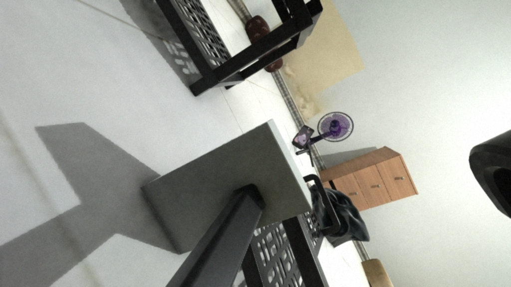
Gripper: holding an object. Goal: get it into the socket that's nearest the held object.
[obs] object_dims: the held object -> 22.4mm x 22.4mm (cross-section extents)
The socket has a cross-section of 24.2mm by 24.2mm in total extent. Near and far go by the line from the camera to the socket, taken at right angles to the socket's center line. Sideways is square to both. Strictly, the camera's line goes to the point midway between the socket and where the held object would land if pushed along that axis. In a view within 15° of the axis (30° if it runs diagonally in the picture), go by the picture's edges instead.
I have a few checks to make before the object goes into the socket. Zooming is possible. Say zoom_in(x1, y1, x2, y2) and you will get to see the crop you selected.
zoom_in(160, 127, 320, 287)
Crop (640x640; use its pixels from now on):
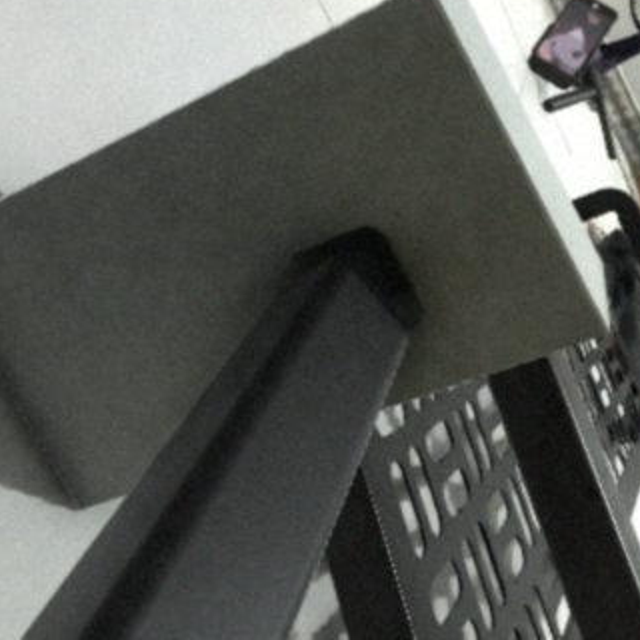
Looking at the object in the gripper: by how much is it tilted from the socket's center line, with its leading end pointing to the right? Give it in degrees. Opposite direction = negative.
+1
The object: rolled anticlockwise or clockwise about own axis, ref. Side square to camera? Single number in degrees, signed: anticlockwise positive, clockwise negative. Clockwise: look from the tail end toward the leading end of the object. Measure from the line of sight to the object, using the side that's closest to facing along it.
-24
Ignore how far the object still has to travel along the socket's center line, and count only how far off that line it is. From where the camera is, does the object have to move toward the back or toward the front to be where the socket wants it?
front
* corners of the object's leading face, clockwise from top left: [266, 298], [347, 246], [418, 336], [335, 383]
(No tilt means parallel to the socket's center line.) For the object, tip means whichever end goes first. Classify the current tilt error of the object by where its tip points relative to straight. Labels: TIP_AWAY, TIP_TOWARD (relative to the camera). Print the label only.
TIP_TOWARD
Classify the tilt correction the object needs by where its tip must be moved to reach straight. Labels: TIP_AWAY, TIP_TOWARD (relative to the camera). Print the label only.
TIP_AWAY
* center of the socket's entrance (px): [353, 291]
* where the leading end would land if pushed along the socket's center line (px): [350, 299]
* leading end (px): [340, 317]
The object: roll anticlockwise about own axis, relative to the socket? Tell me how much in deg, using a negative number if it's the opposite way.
+11
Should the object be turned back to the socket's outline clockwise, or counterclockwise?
clockwise
